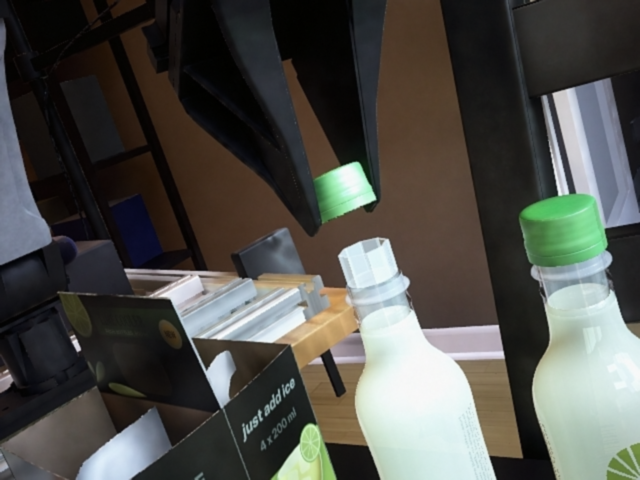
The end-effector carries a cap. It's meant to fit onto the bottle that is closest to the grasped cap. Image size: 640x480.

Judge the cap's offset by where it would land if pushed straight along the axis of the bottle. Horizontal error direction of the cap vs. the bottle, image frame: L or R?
L
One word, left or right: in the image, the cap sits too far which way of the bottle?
left
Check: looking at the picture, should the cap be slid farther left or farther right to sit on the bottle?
Farther right
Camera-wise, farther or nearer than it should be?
Farther
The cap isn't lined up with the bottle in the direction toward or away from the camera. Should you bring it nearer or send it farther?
Nearer
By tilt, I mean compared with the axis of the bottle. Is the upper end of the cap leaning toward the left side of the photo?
Yes
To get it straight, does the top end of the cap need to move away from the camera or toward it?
Toward
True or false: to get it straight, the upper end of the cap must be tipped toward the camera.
True
